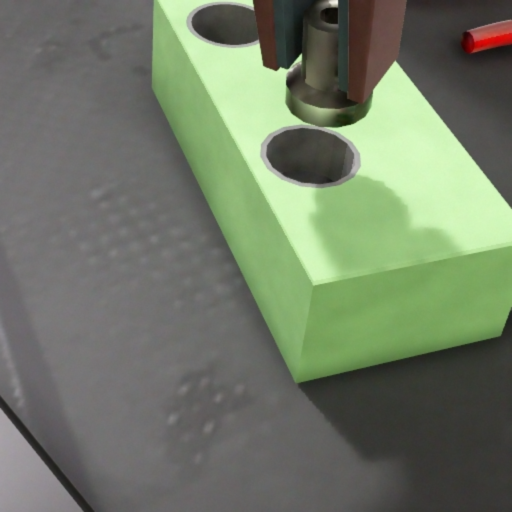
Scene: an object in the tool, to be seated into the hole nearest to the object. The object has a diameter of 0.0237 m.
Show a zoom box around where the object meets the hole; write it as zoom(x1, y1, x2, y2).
zoom(230, 0, 500, 270)
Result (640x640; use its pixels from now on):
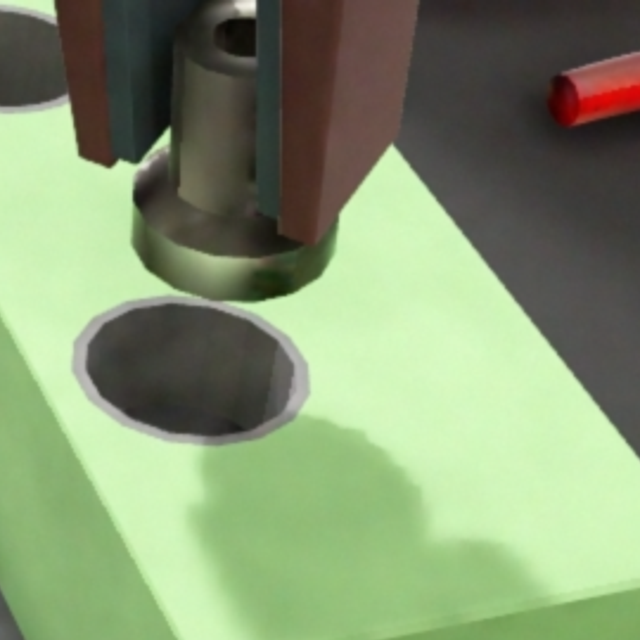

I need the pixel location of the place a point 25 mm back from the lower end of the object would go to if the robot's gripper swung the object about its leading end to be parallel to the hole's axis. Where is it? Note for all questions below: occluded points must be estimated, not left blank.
[263, 48]

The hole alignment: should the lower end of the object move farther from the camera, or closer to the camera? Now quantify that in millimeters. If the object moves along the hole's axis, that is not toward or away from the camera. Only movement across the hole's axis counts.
Farther, 4 mm

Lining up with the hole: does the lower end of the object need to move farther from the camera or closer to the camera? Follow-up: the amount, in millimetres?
Farther, 4 mm

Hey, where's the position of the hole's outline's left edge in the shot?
[85, 351]

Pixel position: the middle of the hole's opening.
[191, 367]

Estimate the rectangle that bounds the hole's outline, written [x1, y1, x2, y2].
[86, 304, 296, 435]

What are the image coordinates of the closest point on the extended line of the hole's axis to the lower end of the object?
[215, 214]

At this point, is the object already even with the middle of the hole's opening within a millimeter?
No

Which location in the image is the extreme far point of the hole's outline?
[201, 304]

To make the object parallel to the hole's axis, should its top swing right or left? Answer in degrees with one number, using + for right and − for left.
+4

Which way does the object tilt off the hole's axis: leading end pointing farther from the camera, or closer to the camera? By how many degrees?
Farther, 4°

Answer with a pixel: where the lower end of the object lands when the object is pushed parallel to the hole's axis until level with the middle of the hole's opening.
[207, 390]

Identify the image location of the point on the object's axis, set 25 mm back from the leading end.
[248, 54]

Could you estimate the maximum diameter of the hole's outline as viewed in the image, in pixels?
214 px

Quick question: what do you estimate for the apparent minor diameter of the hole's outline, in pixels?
130 px

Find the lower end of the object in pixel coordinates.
[232, 236]

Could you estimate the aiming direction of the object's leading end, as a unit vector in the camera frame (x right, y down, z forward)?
[-0.02, 0.68, 0.73]

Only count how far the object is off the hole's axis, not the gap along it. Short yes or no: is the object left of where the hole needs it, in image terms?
No

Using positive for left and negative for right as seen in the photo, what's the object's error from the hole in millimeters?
-2 mm

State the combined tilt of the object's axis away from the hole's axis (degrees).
5°
